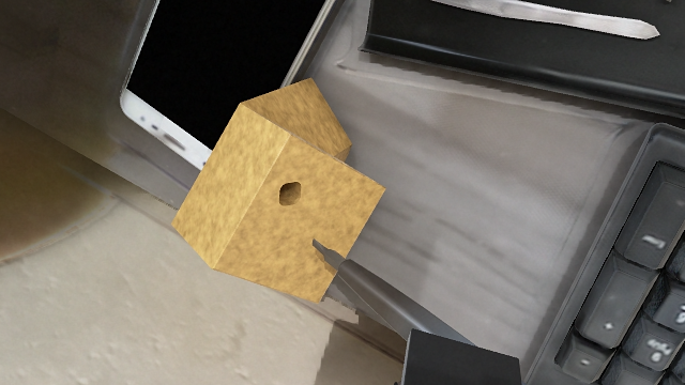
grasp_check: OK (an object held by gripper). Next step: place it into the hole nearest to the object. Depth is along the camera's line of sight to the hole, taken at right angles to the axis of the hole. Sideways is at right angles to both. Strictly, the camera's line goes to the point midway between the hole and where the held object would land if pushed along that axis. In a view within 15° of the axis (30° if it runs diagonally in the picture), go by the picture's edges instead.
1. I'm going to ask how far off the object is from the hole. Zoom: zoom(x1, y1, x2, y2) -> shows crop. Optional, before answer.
zoom(180, 120, 420, 360)
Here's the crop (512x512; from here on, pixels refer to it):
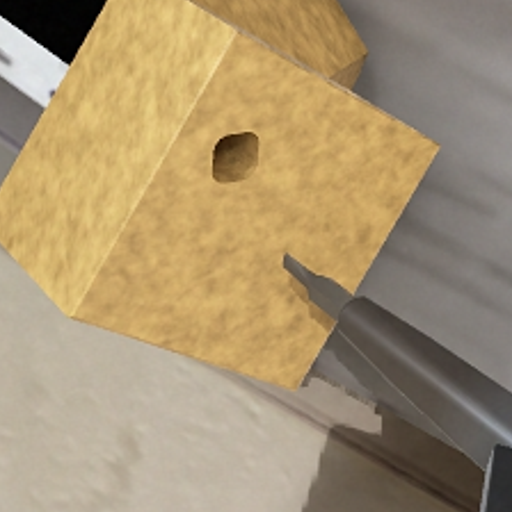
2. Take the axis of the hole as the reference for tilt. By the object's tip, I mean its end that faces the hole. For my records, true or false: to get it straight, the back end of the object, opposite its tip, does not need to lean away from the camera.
True
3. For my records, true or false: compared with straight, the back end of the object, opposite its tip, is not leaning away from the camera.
False
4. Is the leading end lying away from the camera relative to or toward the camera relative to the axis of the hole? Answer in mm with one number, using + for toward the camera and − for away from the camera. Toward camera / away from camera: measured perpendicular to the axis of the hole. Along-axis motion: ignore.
4.3
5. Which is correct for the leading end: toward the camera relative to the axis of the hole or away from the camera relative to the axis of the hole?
toward
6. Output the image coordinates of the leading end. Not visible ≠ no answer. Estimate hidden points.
(283, 259)
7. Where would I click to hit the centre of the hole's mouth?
(235, 157)
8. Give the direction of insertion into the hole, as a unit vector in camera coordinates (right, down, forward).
[-0.57, -0.38, 0.73]
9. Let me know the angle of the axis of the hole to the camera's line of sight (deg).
39°
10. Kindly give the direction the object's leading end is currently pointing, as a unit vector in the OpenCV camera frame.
[-0.67, -0.47, 0.58]
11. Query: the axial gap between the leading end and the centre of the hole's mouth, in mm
28.1 mm
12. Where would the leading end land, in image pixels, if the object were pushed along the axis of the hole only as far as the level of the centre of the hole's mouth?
(189, 183)
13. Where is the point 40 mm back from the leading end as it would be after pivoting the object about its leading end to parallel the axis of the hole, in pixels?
(458, 400)
